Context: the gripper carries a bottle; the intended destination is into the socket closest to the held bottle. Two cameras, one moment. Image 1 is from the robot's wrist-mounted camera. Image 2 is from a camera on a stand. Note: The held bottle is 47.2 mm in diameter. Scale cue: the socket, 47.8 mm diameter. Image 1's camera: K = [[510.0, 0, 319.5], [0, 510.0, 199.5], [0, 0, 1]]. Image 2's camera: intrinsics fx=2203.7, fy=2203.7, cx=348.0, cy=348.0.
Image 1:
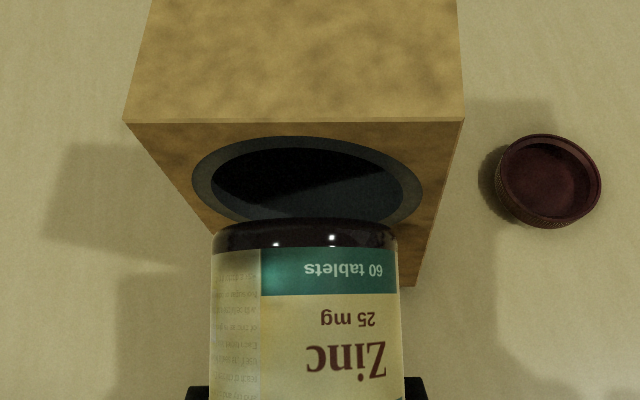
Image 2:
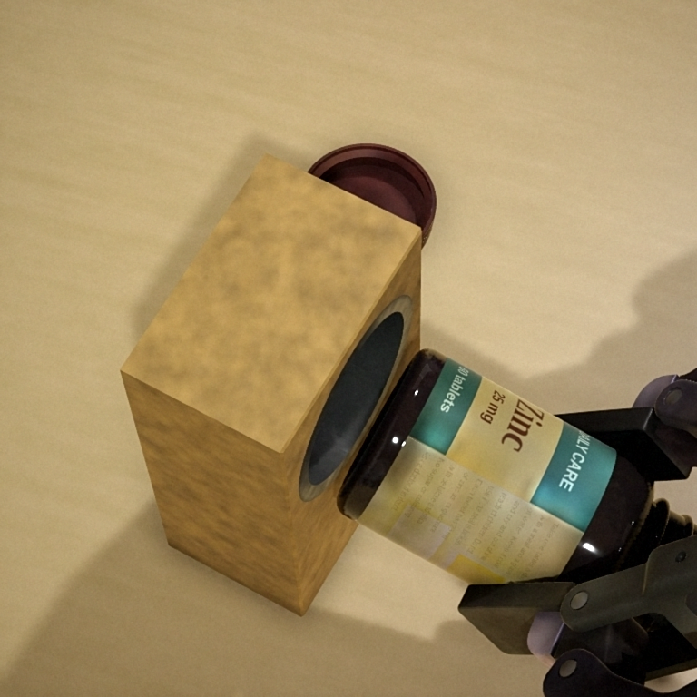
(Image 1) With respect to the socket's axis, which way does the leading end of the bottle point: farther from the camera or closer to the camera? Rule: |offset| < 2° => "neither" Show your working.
If it were straight, the bottle would be seen about 69° from end-on
It's seen about 82° from end-on
Its back end leans 82 - 69 = 13° farther from the camera, so its leading end points closer to the camera
Final answer: Closer
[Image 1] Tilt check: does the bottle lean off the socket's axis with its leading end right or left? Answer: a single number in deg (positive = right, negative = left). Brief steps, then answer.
Leading end at (304, 229)
30 mm back along its center line: (306, 349)
If it were straight, that would be at (295, 348)
The difference has a component of 11.0 px right
At about 4.14 px/mm, that's 11.0 / 4.14 = 2.7 mm
Its back end leans asin(2.7 / 30) = 5° that way, so its leading end points left
Final answer: -5
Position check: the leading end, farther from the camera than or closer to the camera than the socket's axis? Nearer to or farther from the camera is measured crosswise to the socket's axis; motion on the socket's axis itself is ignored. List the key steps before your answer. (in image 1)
Image 1: leading end at (304, 229), socket at (307, 196)
Image 2: leading end at (376, 425), socket at (356, 398)
Let g be the gap along the axis, d the offset away from image 1's camera, and s the offset to the right in image 1
s ≈ 0.0 mm
In image 1 it looks 8.6 mm out along the axis: 0.91 g + 0.42 d = 8.6
In image 2 it looks 3.6 mm across the axis (down is positive): 0.49 d - 0.87 s = 3.6
Solving: g = 6.1 mm, d = 7.3 mm
Final answer: Farther
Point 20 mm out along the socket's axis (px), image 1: (301, 273)
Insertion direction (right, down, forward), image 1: [0.05, -0.91, 0.42]
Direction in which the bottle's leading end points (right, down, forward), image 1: [-0.02, -0.98, 0.20]
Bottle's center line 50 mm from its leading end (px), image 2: (551, 522)
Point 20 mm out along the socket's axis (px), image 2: (427, 435)
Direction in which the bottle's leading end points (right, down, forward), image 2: [-0.87, -0.48, -0.01]
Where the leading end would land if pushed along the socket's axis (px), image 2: (355, 414)
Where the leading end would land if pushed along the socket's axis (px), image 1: (306, 208)
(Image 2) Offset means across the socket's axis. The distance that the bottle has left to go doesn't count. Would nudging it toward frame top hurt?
No
